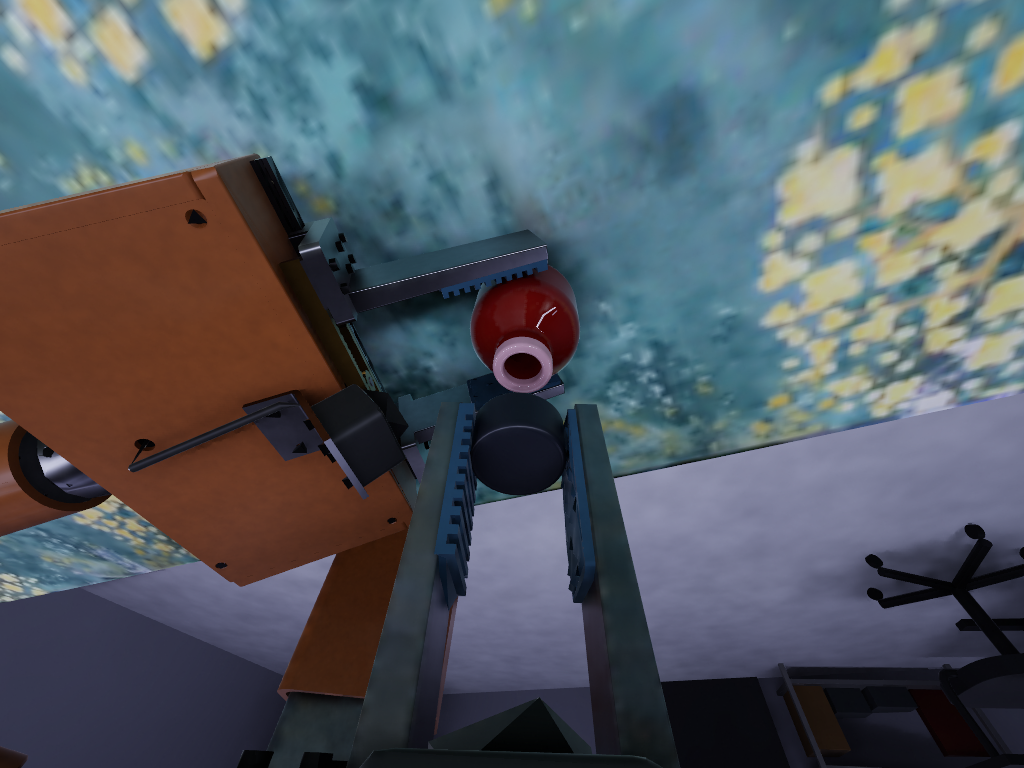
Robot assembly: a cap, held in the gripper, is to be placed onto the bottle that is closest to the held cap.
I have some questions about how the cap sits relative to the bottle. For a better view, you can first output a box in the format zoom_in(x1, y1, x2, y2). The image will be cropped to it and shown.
zoom_in(390, 260, 600, 470)
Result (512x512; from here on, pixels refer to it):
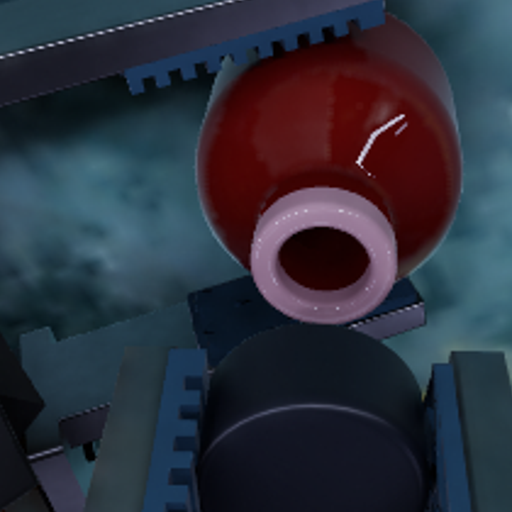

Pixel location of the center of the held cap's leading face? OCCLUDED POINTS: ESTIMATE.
[313, 413]

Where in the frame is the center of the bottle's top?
[322, 270]

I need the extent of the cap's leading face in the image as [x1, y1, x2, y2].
[203, 321, 423, 493]

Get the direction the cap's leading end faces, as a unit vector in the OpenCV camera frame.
[0.03, -0.53, 0.85]

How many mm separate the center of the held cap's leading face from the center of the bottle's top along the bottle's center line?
33 mm

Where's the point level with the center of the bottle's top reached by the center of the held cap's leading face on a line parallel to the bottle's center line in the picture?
[322, 253]

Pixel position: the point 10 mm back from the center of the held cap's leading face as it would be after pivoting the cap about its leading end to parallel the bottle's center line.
[309, 478]

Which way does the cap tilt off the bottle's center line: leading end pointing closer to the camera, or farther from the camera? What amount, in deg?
farther, 6 deg

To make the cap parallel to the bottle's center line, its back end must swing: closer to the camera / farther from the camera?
farther

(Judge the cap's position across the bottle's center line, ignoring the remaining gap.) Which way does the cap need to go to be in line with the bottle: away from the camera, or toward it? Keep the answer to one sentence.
It needs to go away from the camera.

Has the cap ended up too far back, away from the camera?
No
